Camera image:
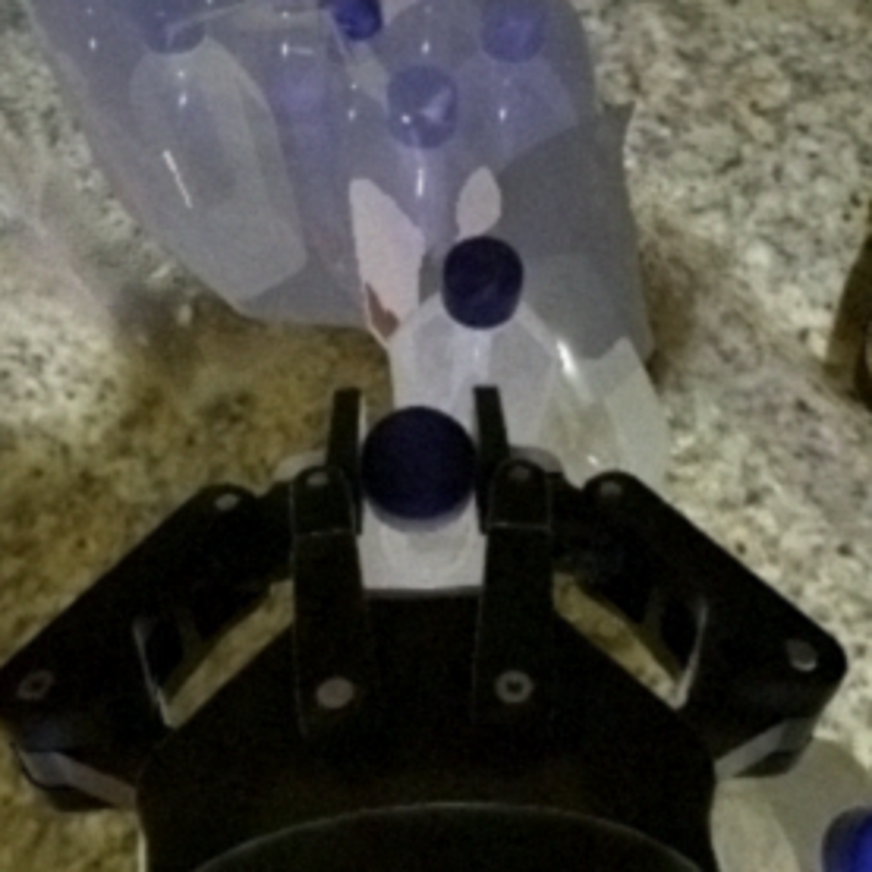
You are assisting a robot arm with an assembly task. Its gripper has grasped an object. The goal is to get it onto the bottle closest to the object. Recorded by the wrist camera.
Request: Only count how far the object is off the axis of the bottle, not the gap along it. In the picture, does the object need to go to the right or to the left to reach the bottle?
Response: It needs to go to the right.
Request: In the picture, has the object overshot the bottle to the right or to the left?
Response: It has overshot to the left.
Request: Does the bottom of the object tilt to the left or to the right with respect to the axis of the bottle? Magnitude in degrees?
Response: right, 0.3°
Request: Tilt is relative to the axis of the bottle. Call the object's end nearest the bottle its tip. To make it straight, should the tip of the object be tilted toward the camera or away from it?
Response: The tip should be tilted 6.7° toward the camera.
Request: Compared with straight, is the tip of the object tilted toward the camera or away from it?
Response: The tip is tilted 6.7° away from the camera.
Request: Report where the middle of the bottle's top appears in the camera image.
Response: (427, 512)
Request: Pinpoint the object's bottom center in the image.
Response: (418, 480)
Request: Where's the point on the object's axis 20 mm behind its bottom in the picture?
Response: (417, 457)
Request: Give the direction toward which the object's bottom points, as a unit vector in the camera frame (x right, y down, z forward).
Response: [-0.02, 0.32, 0.95]
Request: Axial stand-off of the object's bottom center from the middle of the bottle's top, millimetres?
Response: Can't tell exactly from this far: probably 21 to 44 mm. A closer look would settle it.
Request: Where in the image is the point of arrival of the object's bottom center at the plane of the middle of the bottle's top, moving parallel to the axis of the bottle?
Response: (420, 513)
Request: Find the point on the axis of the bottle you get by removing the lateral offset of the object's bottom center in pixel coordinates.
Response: (426, 480)
